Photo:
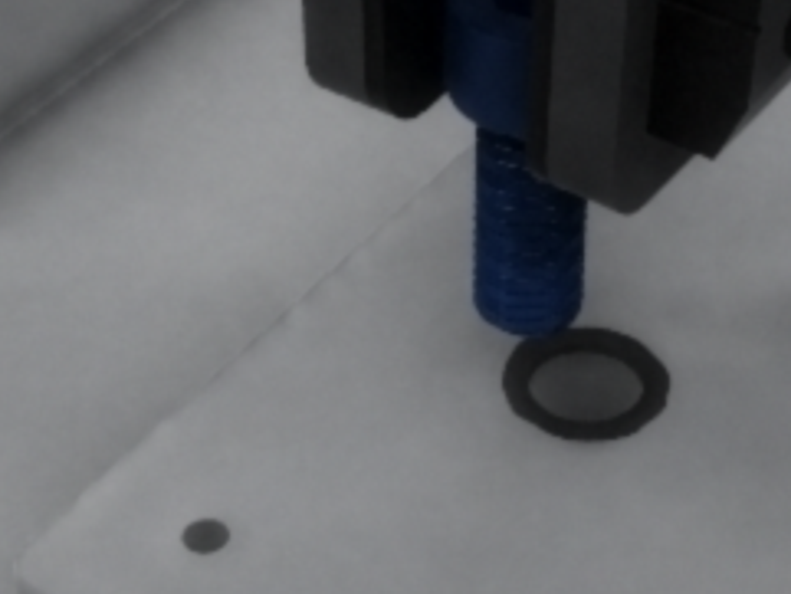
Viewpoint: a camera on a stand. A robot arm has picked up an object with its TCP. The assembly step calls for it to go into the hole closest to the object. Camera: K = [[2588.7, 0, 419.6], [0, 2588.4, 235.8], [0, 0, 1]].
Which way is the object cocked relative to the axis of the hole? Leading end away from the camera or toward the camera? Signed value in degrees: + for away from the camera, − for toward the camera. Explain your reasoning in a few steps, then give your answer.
If it were straight, the object would be seen about 49° from end-on
It's seen about 48° from end-on
Its tail end leans 49 - 48 = 1° toward the camera, so its leading end points away from the camera
So: 1

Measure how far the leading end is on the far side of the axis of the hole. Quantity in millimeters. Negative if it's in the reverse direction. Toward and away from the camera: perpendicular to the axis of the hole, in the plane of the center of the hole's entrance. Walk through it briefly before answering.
Leading end at (528, 304), hole at (585, 381)
Gap along the axis ≈ 7.4 mm
Pushed straight in, it lands at (526, 377)
Its miss has a component of 2.2 px away from the camera
Scale that way ≈ 8.88 px/mm
Offset = 2.2 / 8.88 = 0.2 mm
So: 0.2

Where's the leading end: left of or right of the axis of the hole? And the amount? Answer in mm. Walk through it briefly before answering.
Leading end at (528, 304), hole at (585, 381)
Gap along the axis ≈ 7.4 mm
Pushed straight in, it lands at (526, 377)
Its miss has a component of 59.2 px left
Scale that way ≈ 13.14 px/mm
Offset = 59.2 / 13.14 = 4.5 mm
So: Left, 4.5 mm

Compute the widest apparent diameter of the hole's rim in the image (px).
116 px

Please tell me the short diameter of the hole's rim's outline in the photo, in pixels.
78 px

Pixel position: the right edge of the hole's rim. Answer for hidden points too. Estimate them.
(644, 383)

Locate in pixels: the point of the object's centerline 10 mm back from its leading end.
(530, 200)

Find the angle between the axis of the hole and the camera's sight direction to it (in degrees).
47°

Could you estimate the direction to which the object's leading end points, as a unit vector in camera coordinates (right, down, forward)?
[0.01, 0.76, 0.65]

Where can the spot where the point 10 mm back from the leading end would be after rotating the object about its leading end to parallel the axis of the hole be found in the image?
(530, 199)

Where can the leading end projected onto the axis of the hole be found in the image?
(588, 308)

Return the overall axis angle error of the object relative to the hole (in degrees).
1°
